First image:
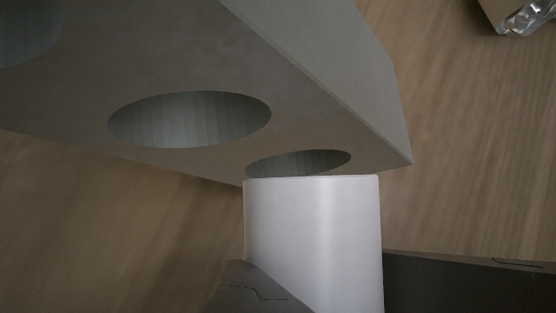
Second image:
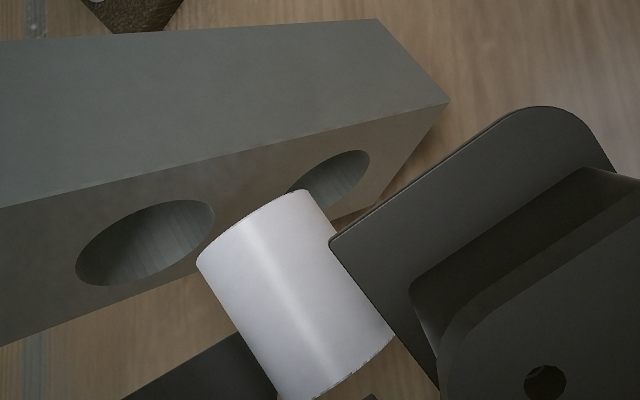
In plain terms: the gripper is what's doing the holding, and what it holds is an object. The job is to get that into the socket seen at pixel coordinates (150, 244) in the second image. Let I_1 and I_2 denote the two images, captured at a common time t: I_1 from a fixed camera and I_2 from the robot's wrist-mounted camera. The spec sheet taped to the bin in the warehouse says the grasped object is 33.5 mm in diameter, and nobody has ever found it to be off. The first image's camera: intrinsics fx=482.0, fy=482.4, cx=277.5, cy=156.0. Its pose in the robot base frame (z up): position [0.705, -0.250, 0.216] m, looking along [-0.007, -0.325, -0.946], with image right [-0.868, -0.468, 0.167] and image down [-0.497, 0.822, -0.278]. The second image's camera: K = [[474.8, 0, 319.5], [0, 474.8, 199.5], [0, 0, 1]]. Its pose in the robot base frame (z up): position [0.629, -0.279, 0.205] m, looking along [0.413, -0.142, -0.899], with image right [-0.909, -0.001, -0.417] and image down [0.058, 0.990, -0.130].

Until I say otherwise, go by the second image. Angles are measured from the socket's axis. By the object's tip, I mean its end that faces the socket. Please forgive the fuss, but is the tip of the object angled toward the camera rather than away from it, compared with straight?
Yes
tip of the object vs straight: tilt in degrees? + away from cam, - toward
-13°
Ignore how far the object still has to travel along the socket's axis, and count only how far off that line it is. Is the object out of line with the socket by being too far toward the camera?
Yes
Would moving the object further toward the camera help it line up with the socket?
No
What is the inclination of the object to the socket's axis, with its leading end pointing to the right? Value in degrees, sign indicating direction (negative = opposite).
-4
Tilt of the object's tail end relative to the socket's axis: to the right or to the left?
right
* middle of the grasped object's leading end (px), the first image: [309, 176]
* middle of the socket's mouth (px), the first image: [191, 123]
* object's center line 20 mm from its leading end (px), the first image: [312, 257]
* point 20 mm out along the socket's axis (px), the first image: [199, 204]
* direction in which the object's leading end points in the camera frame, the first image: [-0.03, -1.00, 0.05]
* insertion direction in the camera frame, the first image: [-0.13, -0.96, 0.26]
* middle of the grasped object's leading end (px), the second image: [252, 226]
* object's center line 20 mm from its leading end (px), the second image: [296, 292]
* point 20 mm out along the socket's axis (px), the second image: [181, 306]
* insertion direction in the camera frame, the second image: [-0.53, -0.77, 0.36]
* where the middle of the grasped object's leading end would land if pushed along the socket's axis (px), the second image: [225, 182]
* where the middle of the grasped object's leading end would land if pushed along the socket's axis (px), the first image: [301, 120]
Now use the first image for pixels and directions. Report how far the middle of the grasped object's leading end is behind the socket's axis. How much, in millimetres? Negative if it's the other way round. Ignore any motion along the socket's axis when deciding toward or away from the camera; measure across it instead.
7
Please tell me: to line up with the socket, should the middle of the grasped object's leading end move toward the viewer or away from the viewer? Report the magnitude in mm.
7 mm toward
